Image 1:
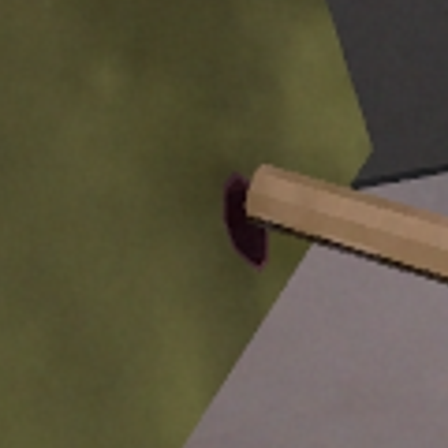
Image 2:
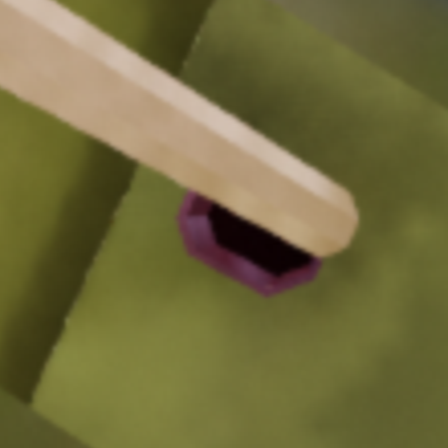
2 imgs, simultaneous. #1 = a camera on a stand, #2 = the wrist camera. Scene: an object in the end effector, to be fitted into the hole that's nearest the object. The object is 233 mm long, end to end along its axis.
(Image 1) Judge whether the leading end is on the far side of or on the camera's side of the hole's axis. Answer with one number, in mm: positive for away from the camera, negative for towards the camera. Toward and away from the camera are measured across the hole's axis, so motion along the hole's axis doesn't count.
-2.9
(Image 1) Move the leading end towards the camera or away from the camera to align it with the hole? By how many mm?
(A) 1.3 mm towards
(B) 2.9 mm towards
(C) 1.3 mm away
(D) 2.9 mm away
D
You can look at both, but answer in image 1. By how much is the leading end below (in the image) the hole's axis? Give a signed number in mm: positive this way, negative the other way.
-2.4
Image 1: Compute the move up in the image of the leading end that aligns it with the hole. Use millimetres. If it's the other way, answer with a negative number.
-2.4
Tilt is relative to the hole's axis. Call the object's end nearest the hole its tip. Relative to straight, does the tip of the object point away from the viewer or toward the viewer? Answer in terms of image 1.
toward
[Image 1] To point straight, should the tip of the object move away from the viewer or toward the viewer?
away
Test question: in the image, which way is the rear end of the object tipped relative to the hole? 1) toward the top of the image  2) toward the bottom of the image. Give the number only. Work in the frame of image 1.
2
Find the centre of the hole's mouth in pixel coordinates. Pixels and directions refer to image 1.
(245, 224)
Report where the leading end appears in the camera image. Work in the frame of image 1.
(252, 194)
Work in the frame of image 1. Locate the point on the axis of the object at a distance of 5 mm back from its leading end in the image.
(307, 211)
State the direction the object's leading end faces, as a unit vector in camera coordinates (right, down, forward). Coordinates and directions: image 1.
[-0.96, -0.28, 0.09]
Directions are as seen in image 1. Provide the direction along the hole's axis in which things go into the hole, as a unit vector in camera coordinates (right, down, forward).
[-0.96, 0.20, 0.21]
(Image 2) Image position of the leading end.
(317, 216)
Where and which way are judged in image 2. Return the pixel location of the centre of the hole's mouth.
(256, 220)
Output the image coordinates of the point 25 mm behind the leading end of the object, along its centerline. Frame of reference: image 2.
(107, 93)
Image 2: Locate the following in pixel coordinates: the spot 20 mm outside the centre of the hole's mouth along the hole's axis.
(238, 223)
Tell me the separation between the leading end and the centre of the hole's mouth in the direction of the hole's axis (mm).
2.4 mm
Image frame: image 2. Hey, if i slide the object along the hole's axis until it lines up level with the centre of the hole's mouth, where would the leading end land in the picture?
(318, 216)
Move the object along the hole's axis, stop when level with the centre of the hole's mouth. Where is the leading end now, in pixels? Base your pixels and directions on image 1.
(226, 199)
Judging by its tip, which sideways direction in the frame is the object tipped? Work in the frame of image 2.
Right
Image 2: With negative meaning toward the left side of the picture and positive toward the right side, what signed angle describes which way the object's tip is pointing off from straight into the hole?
+24°
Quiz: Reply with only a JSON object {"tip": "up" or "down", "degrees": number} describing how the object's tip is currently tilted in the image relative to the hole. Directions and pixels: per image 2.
{"tip": "down", "degrees": 15}
